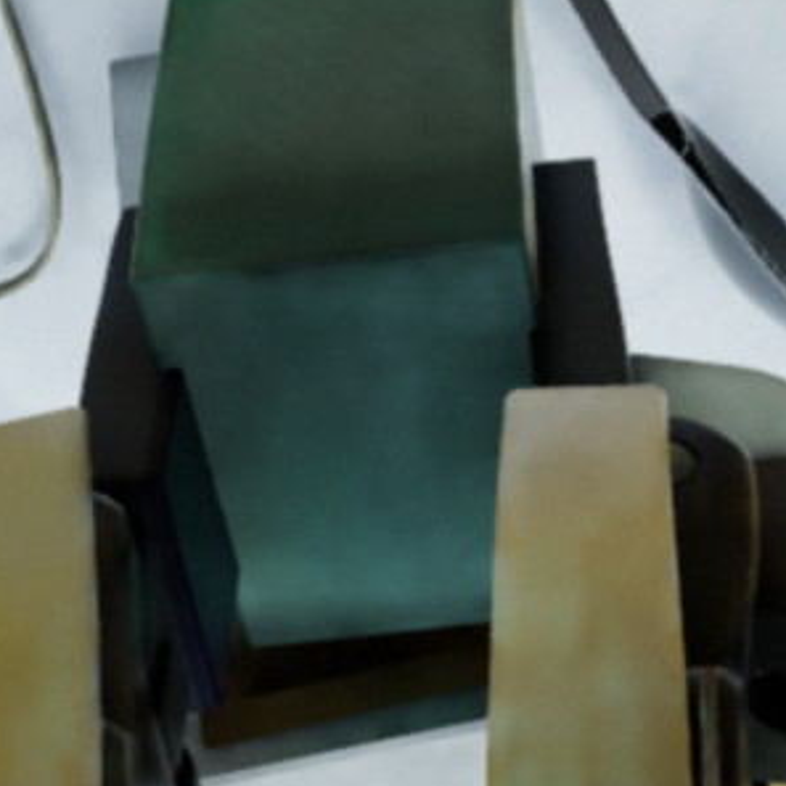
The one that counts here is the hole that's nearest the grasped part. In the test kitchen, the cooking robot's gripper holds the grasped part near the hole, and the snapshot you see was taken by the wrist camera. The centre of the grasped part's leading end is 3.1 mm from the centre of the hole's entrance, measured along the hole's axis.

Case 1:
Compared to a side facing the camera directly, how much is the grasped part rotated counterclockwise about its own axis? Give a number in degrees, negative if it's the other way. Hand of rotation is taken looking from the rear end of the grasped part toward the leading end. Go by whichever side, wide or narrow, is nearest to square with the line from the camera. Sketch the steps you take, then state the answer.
Across its leading end, its midline runs from (258, 488) to (572, 456)
Square to the camera, that would run from (259, 506) to (569, 438)
So it's rolled about 10° clockwise
So: -10

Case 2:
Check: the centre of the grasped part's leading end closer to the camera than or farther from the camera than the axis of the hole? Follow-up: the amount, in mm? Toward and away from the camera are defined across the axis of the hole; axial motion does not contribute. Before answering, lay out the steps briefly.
Leading end at (415, 472), hole at (380, 506)
Gap along the axis ≈ 3.1 mm
Pushed straight in, it lands at (420, 499)
Its miss has a component of 0.0 px closer to the camera
Scale that way ≈ 7.76 px/mm
Offset = 0.0 / 7.76 = 0.0 mm
So: 0.0 mm

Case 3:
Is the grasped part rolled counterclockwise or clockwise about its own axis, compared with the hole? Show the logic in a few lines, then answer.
Across its leading end, its midline runs from (258, 488) to (572, 456)
Matched to the hole, that would run from (259, 506) to (569, 438)
So it's rolled about 10° clockwise
So: Clockwise

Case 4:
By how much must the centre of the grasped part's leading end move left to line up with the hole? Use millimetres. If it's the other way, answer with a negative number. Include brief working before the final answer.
Leading end at (415, 472), hole at (380, 506)
Gap along the axis ≈ 3.1 mm
Pushed straight in, it lands at (420, 499)
Its miss has a component of 40.2 px right
Scale that way ≈ 11.64 px/mm
Offset = 40.2 / 11.64 = 3.5 mm
So: 3.5

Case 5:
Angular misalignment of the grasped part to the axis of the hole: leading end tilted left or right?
Right

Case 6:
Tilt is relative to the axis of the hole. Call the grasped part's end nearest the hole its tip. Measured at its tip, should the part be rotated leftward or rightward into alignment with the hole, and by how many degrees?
Leftward, 2°

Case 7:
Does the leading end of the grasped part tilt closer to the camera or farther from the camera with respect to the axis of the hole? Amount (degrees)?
4 degrees farther

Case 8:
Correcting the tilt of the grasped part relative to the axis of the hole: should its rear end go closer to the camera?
No

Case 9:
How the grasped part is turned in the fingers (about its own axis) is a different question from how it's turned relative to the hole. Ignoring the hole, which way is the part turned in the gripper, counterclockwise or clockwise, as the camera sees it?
It's turned clockwise in the gripper.

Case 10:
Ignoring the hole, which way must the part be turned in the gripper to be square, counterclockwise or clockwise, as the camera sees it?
It must be turned counterclockwise in the gripper.

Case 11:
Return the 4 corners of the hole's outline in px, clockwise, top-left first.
(203, 400), (503, 342), (583, 627), (236, 699)

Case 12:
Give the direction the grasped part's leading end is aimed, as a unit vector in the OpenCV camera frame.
[0.10, 0.74, 0.67]

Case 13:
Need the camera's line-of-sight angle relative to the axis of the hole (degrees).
48

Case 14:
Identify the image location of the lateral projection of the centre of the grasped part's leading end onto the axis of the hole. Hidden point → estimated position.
(375, 479)
